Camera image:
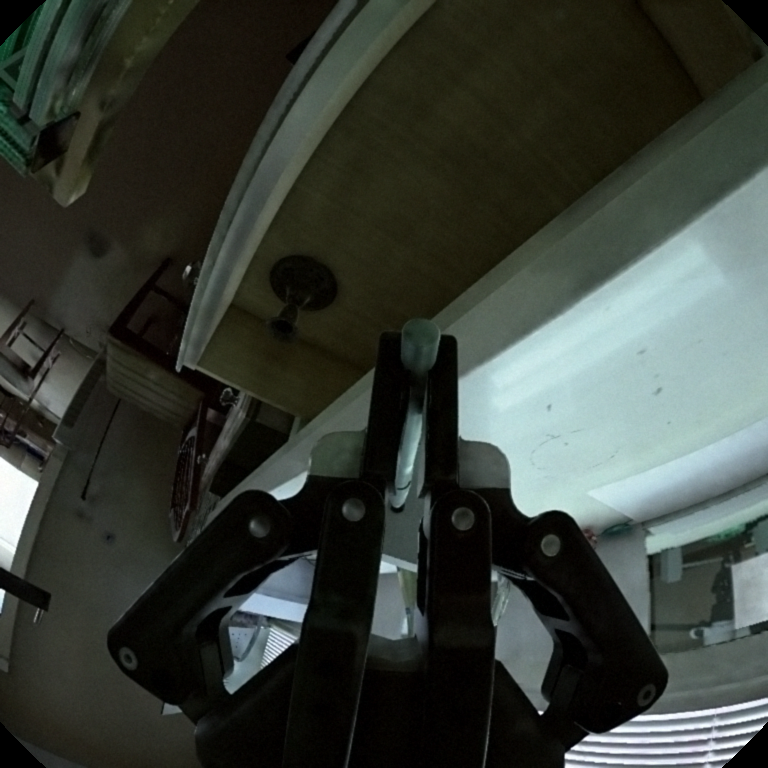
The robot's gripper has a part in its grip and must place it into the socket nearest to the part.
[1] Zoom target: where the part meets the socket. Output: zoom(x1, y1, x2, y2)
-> zoom(340, 470, 440, 570)
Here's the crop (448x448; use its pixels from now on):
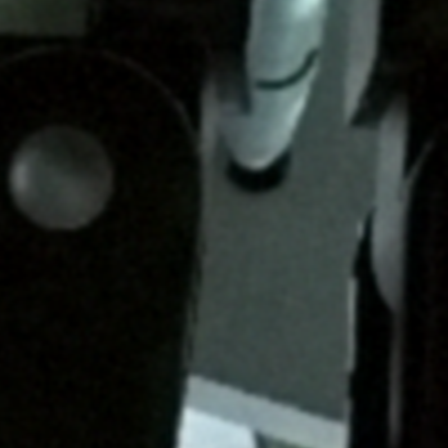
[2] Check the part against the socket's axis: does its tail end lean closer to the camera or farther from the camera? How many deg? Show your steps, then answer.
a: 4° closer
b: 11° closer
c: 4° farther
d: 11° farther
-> Leading end at (254, 147)
50 mm back along its center line: (269, 45)
If it were straight, that would be at (275, 14)
The difference has a component of 31.5 px closer to the camera
At about 8.52 px/mm, that's 31.5 / 8.52 = 3.7 mm
Its tail end leans asin(3.7 / 50) = 4° that way, so its leading end points farther from the camera
Answer: a
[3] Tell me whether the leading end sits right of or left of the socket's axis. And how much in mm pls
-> left, 0.6 mm
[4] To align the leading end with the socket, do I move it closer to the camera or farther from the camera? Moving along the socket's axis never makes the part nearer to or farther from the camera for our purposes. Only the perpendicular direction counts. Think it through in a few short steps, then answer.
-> Leading end at (254, 147), socket at (256, 159)
Gap along the axis ≈ 15.5 mm
Pushed straight in, it lands at (249, 177)
Its miss has a component of 18.4 px closer to the camera
Scale that way ≈ 6.43 px/mm
Offset = 18.4 / 6.43 = 2.9 mm
Answer: farther
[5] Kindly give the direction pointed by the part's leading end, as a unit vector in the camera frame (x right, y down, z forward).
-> [0.00, 0.53, 0.85]
